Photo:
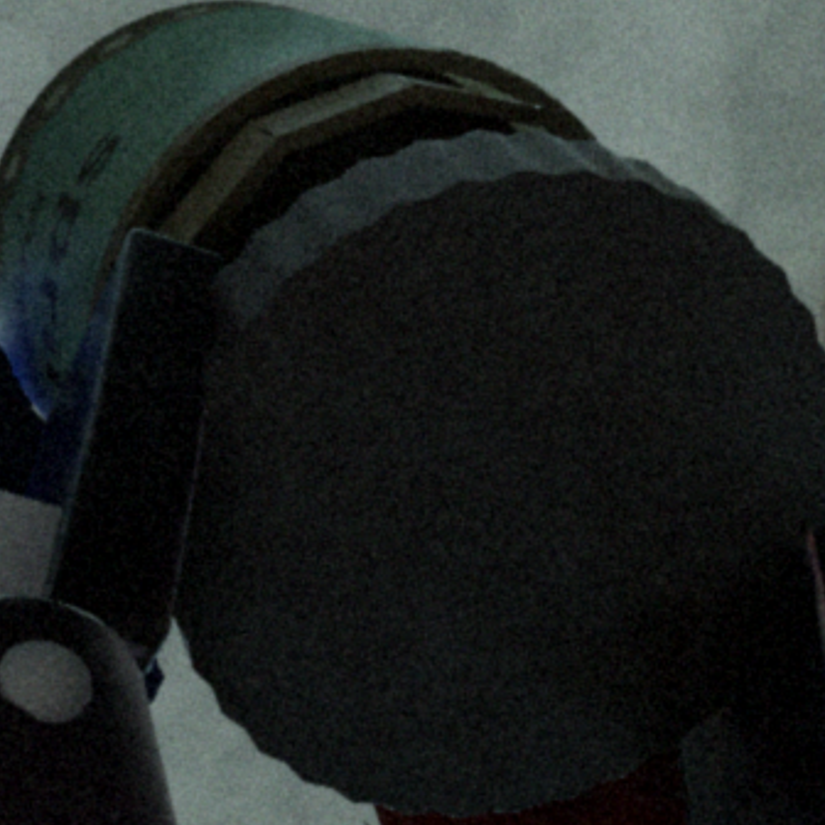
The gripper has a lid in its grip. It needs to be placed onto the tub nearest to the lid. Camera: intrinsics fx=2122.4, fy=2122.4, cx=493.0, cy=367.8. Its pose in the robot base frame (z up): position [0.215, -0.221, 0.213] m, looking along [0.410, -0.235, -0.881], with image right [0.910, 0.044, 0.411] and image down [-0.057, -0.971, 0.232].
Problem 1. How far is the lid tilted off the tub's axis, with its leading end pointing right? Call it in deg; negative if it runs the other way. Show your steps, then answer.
Leading end at x=478, y=454
10 mm back along its center line: x=521, y=514
If it were straight, that would be at x=537, y=494
The difference has a component of 15.4 px left
At about 13.44 px/mm, that's 15.4 / 13.44 = 1.1 mm
Its rear end leans asin(1.1 / 10) = 6° that way, so its leading end points right
=> 6

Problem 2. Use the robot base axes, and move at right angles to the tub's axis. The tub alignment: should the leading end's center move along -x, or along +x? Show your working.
Move right ≈ -1.1 mm, along [1.00, 0.05, 0.00]
Move down in the image ≈ -4.8 mm, along [0.05, -1.00, 0.00]
x: -1.1 × 1.0 + -4.8 × 0.05 = -1.3 mm
=> -x

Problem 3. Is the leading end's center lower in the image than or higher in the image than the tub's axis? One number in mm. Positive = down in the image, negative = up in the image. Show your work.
Leading end at x=478, y=454, tub at x=428, y=369
Gap along the axis ≈ 6.8 mm
Pushed straight on, it lands at x=441, y=430
Its miss has a component of 62.2 px down in the image
Scale that way ≈ 12.91 px/mm
Offset = 62.2 / 12.91 = 4.8 mm
=> 4.8

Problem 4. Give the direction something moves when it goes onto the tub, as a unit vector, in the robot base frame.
[0.00, 0.00, -1.00]

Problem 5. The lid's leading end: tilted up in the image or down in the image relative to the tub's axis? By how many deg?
8 degrees up

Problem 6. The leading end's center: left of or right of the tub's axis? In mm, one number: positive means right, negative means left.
1.1

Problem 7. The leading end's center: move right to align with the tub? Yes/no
No
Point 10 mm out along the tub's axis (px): x=483, y=403
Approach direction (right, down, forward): [-0.41, -0.23, 0.88]
